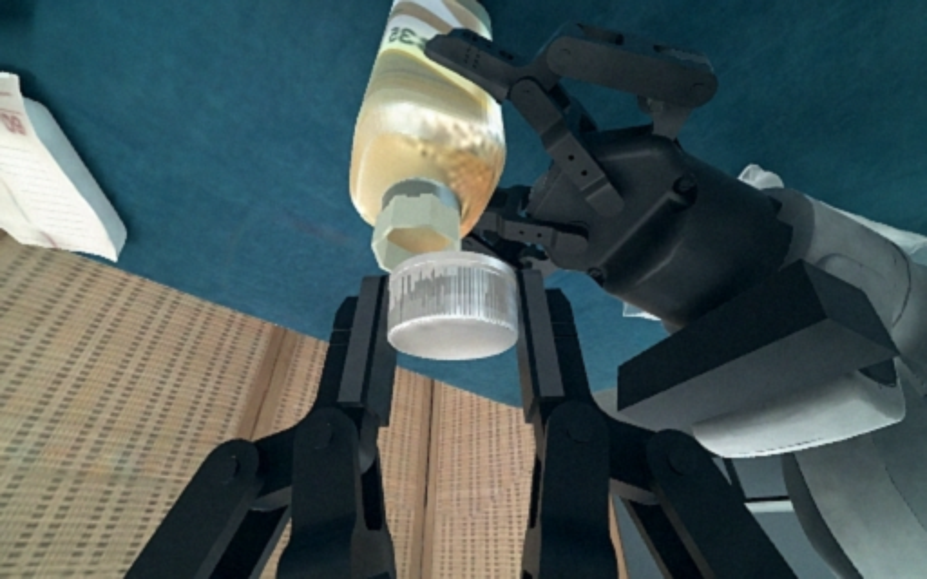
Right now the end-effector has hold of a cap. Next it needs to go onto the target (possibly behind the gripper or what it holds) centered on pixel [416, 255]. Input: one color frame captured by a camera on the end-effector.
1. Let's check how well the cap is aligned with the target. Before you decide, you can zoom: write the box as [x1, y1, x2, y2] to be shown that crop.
[330, 130, 590, 390]
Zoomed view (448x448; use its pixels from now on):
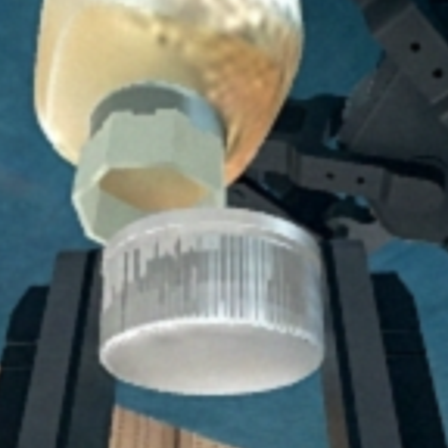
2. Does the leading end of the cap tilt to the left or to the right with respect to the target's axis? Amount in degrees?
Left, 2 degrees
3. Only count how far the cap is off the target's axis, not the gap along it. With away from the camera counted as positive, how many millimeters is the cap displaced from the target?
-10.6 mm
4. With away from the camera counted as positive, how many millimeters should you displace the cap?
10.6 mm
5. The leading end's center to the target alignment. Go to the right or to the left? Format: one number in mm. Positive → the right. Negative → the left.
-12.0
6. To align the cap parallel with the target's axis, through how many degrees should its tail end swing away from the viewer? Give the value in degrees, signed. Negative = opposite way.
-9
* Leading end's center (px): (212, 264)
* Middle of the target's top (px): (150, 215)
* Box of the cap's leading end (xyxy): [103, 205, 321, 308]
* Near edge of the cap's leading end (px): (223, 205)
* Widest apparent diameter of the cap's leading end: 218 px
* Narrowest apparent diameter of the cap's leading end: 102 px
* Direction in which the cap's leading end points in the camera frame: [-0.01, -0.89, 0.45]
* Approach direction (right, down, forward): [0.00, -0.82, 0.58]
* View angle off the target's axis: 50 degrees
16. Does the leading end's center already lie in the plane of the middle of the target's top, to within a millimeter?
No
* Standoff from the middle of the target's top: 19.0 mm
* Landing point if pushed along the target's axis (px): (214, 183)
